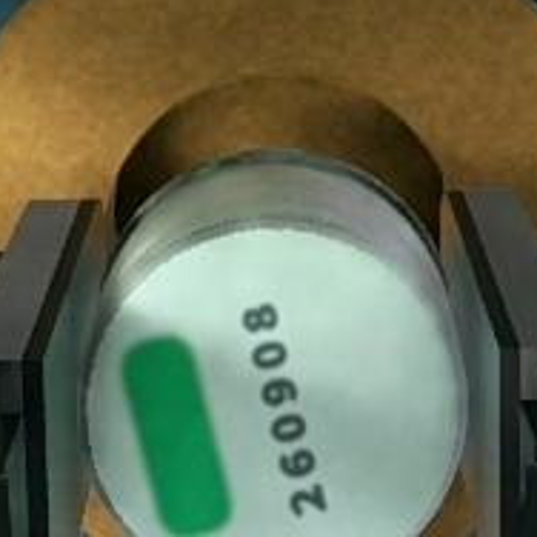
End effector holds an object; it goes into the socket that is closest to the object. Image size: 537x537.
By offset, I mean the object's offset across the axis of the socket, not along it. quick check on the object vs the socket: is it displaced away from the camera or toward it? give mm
away from the camera, 2.9 mm
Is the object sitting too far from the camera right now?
Yes
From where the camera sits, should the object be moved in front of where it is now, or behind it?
in front
